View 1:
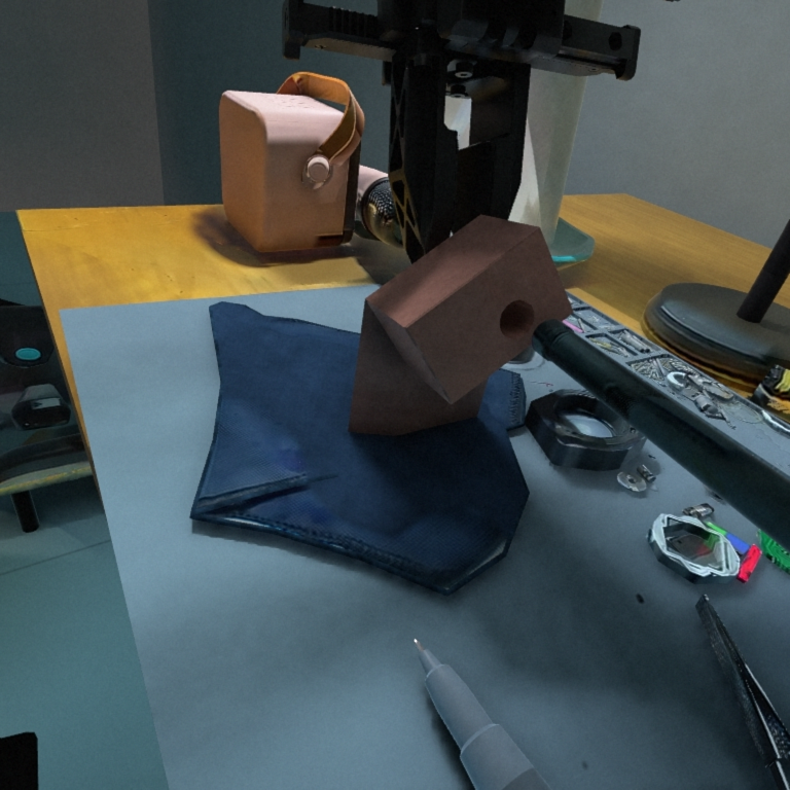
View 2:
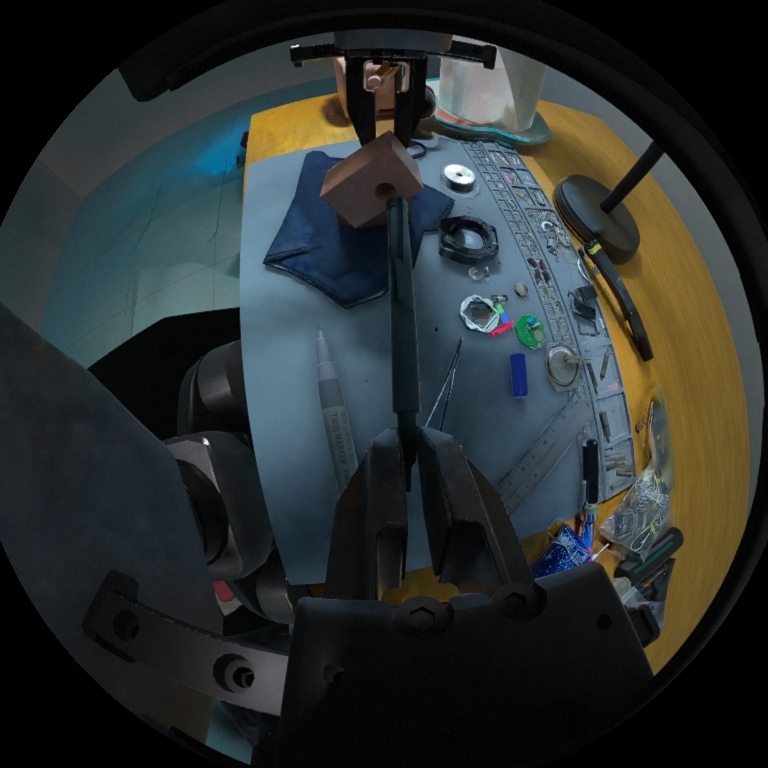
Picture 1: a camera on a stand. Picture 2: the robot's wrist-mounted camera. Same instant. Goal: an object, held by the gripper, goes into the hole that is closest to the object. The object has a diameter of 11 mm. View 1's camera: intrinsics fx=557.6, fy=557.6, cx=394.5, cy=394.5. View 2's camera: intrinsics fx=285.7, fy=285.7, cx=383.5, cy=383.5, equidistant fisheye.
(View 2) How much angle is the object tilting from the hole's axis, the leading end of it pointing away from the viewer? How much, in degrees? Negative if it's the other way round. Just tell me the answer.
-8
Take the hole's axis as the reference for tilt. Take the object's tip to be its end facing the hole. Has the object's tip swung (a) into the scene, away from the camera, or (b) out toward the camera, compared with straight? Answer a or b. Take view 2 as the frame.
b
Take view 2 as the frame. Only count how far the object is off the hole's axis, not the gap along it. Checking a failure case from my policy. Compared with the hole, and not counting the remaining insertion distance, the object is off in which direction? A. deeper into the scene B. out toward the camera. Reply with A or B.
A
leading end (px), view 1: [546, 335]
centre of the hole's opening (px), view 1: [517, 319]
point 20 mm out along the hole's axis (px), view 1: [558, 339]
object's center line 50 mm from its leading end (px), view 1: [676, 432]
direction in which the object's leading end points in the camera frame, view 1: [-0.35, -0.50, 0.79]
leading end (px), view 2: [396, 202]
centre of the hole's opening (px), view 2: [385, 191]
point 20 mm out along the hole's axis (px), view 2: [386, 211]
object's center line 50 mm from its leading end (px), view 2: [401, 277]
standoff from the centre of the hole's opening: 7.7 mm
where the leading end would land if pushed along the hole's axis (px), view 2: [395, 195]
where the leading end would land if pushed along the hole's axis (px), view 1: [531, 327]
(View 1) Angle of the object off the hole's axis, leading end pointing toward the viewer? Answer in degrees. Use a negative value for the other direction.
+3
